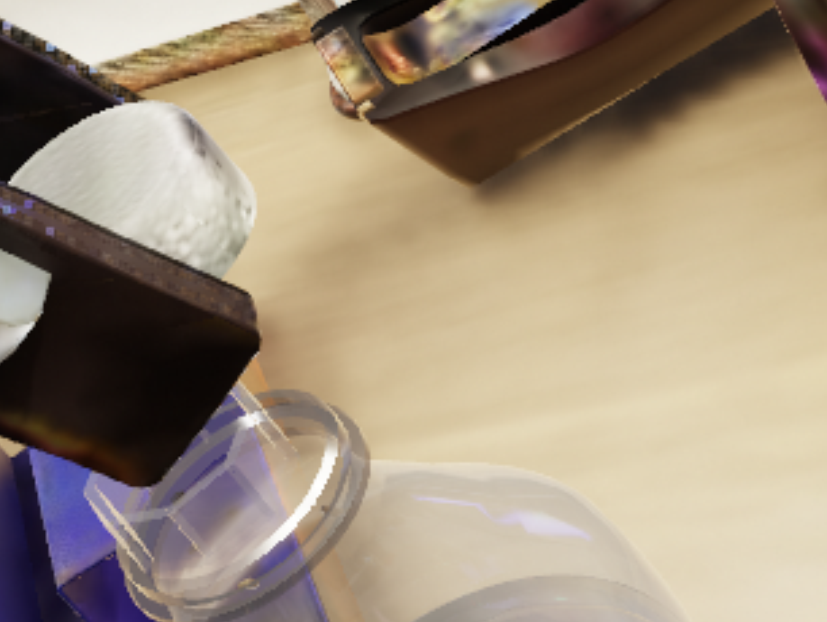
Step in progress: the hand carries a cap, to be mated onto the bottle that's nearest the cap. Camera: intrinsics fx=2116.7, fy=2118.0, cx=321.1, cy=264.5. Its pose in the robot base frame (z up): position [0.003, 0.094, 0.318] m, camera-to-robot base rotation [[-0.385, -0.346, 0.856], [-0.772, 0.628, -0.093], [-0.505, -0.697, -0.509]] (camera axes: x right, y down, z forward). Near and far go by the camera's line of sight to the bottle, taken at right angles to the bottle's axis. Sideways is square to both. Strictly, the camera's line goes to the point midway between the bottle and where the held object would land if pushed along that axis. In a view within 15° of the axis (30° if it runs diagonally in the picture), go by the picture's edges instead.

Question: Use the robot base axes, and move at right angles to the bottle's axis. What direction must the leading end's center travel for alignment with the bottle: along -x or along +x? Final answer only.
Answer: -x

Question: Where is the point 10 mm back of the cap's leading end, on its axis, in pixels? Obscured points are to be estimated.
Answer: (93, 190)

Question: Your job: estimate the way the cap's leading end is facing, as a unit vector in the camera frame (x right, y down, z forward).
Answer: [0.48, 0.66, 0.57]

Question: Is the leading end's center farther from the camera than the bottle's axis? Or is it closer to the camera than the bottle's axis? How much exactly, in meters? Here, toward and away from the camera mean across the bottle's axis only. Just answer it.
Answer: farther, 0.008 m

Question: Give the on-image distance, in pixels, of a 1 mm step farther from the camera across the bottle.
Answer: 5.1

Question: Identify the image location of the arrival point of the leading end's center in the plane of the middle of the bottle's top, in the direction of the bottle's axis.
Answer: (221, 353)

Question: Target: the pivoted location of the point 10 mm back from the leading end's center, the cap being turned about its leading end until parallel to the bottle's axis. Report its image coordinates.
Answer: (92, 187)

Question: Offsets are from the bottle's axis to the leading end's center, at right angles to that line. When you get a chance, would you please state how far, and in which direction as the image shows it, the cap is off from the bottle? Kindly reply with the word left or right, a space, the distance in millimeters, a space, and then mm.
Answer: right 10 mm

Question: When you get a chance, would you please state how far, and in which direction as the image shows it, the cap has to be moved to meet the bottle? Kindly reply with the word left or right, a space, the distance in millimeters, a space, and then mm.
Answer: left 10 mm

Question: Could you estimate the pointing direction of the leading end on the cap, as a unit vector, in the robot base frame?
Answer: [0.07, -0.01, -1.00]

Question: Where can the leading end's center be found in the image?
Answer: (146, 257)

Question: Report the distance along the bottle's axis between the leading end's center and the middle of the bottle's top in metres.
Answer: 0.015 m

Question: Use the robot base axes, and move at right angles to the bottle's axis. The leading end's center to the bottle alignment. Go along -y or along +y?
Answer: +y

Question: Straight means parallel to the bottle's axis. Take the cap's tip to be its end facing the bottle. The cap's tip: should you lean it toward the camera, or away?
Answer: toward

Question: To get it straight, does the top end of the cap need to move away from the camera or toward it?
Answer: Away

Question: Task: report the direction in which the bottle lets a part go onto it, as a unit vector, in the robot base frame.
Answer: [0.00, 0.00, -1.00]

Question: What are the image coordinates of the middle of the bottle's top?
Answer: (169, 447)
